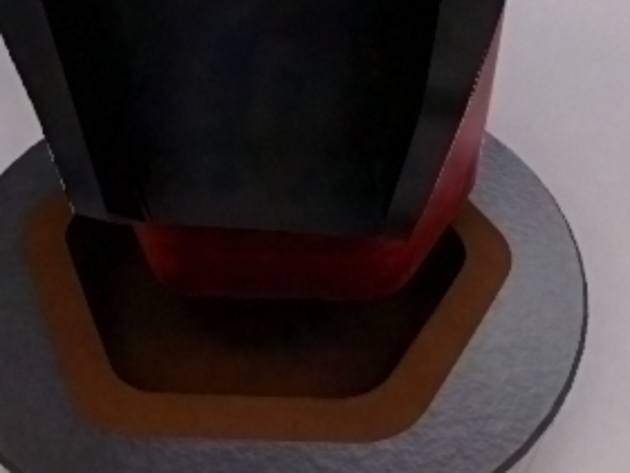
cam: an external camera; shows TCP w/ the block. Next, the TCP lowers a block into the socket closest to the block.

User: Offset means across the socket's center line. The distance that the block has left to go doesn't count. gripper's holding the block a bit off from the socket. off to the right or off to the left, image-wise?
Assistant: to the right
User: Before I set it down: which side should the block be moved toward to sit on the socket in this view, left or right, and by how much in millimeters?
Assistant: Left, 3.2 millimeters
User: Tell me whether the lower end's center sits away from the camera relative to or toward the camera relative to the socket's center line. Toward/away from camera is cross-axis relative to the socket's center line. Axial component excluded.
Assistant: Away
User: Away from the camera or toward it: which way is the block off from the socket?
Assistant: away
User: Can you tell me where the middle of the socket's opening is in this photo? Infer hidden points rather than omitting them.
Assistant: [259, 239]
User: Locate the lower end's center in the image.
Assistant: [285, 176]
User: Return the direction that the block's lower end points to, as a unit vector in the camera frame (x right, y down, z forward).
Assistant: [0.09, 0.63, 0.77]
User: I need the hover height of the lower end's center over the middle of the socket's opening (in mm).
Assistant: 1.2 mm
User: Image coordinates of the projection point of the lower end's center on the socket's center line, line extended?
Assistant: [258, 231]
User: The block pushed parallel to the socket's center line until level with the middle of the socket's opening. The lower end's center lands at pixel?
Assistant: [286, 184]
